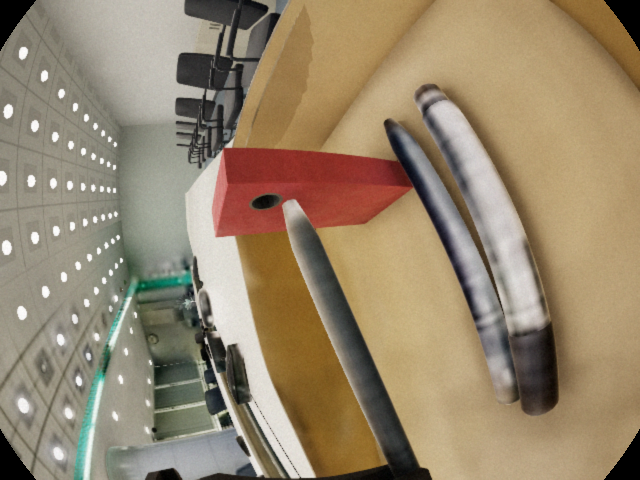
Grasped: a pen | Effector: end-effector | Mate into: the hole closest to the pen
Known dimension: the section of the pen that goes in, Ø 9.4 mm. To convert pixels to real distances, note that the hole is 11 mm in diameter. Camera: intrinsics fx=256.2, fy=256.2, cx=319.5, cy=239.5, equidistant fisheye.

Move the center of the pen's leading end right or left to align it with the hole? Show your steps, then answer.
Leading end at (289, 203), hole at (265, 202)
Gap along the axis ≈ 3.3 mm
Pushed straight in, it lands at (287, 196)
Its miss has a component of 22.3 px right
Scale that way ≈ 2.57 px/mm
Offset = 22.3 / 2.57 = 8.7 mm
So: Left
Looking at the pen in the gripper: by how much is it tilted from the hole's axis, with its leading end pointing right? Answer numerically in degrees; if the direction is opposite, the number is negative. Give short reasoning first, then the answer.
Leading end at (289, 203)
50 mm back along its center line: (342, 328)
If it were straight, that would be at (325, 334)
The difference has a component of 18.3 px right
At about 2.92 px/mm, that's 18.3 / 2.92 = 6.3 mm
Its tail end leans asin(6.3 / 50) = 7° that way, so its leading end points left
So: -7
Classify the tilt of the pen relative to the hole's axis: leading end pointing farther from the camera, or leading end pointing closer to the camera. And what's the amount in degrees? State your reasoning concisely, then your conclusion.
If it were straight, the pen would be seen about 64° from end-on
It's seen about 65° from end-on
Its tail end leans 65 - 64 = 1° farther from the camera, so its leading end points closer to the camera
So: Closer, 1°
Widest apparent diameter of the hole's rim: 28 px
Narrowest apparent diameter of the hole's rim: 13 px
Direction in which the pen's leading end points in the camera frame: [-0.39, -0.88, 0.26]
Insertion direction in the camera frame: [-0.27, -0.92, 0.28]
